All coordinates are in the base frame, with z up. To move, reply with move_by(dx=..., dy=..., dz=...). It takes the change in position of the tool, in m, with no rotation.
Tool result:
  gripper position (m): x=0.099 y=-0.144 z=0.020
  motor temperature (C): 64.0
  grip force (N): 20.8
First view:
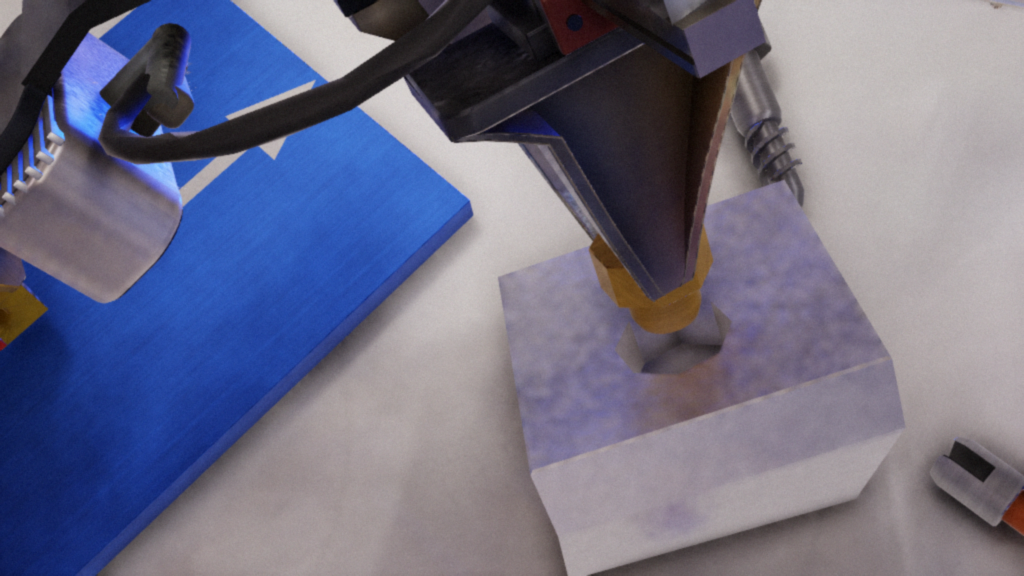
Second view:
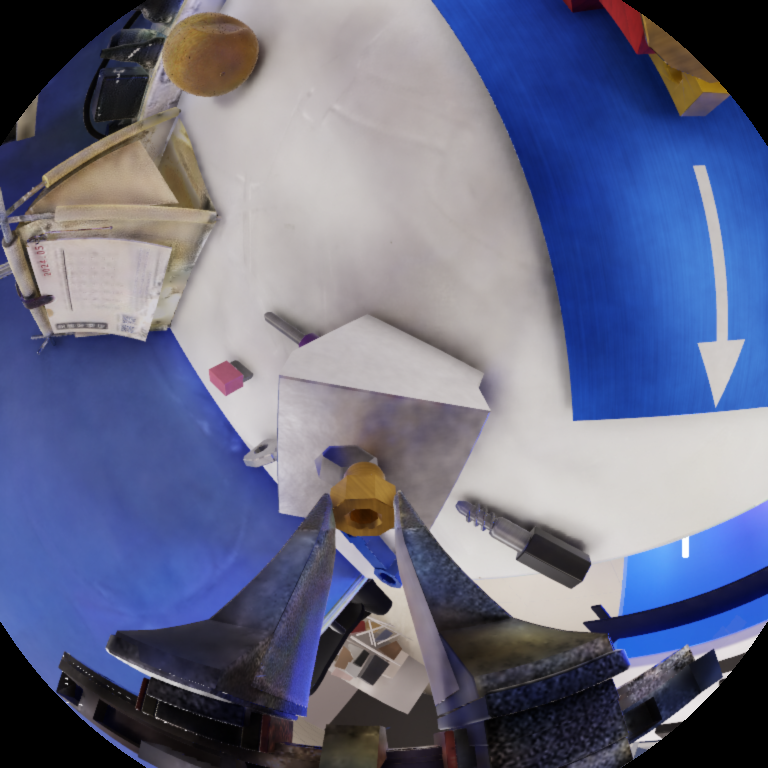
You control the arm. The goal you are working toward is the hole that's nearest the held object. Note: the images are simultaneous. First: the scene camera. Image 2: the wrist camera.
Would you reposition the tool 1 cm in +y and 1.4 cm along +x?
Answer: move_by(dx=0.014, dy=0.010, dz=0.000)
